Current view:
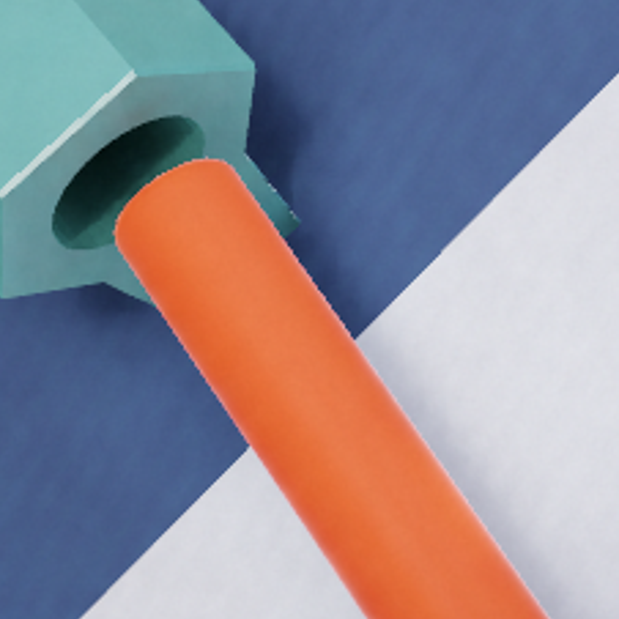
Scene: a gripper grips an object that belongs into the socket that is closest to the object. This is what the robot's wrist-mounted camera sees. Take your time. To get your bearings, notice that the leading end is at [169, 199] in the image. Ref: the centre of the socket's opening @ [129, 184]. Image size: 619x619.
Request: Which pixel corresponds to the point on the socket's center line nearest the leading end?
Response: [165, 227]
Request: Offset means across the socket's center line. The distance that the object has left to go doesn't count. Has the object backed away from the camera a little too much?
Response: No
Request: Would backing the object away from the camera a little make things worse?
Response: No
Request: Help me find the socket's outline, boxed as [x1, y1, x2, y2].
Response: [52, 116, 204, 250]
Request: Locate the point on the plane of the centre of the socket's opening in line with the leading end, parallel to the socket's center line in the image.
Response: [133, 156]
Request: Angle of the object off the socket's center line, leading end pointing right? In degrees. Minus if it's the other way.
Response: 4.8
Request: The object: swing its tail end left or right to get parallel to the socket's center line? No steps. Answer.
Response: Right
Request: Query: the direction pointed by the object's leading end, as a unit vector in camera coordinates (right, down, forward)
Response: [-0.55, -0.72, 0.42]
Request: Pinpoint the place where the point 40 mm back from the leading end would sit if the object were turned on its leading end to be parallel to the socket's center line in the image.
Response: [448, 534]
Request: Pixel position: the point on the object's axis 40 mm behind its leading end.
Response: [420, 564]
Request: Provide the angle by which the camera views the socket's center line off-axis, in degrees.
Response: 61.5°
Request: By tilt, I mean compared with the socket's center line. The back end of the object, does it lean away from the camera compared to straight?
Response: Yes
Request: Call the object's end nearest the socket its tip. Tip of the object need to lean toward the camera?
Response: No
